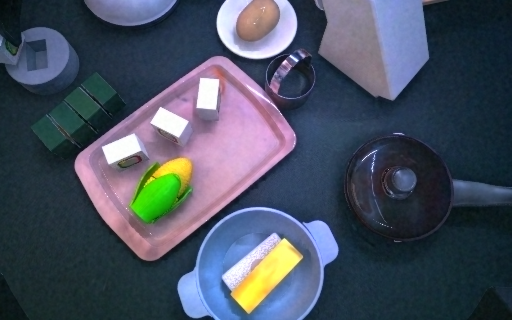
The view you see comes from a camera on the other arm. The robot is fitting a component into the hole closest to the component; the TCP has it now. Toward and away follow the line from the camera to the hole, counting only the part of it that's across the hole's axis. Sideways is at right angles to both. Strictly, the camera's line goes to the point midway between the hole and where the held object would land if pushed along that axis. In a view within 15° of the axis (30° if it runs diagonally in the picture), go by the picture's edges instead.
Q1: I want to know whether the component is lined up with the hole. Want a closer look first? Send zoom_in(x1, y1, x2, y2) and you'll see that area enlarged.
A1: zoom_in(0, 10, 100, 110)
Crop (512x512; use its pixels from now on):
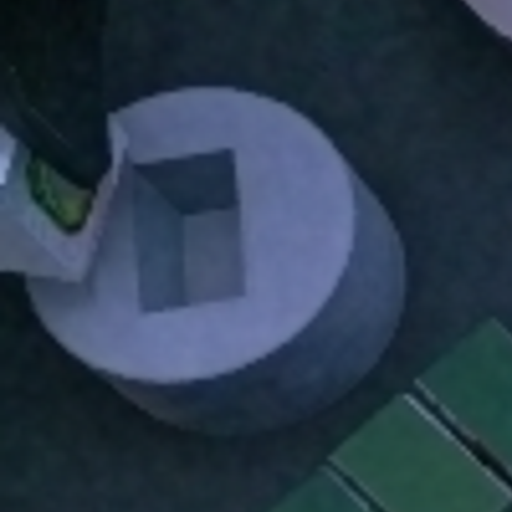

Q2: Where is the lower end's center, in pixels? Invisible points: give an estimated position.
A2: [57, 201]

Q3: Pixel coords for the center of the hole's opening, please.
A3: [187, 230]

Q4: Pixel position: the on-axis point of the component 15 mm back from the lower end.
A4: [23, 167]

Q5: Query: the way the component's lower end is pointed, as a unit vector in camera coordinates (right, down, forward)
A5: [-0.11, 0.22, 0.97]

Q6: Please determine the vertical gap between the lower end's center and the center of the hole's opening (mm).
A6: 7.3

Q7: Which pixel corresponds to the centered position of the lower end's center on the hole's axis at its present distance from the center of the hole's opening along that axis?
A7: [170, 213]

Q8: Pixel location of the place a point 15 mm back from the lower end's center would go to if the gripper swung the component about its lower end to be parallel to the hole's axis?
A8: [17, 164]

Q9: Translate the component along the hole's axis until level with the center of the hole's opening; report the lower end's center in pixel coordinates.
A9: [76, 218]

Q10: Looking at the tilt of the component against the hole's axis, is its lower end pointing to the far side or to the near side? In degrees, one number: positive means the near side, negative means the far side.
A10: -5

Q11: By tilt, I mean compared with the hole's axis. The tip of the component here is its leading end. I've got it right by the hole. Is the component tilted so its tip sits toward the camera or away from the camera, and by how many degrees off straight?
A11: Tip away from the camera, 5°

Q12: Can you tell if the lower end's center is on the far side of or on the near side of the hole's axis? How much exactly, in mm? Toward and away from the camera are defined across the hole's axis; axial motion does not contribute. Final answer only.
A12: 20.2 mm to the far side

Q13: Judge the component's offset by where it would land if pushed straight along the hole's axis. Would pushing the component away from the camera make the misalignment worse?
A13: Yes

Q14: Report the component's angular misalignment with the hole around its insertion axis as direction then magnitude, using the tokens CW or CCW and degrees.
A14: CW 19
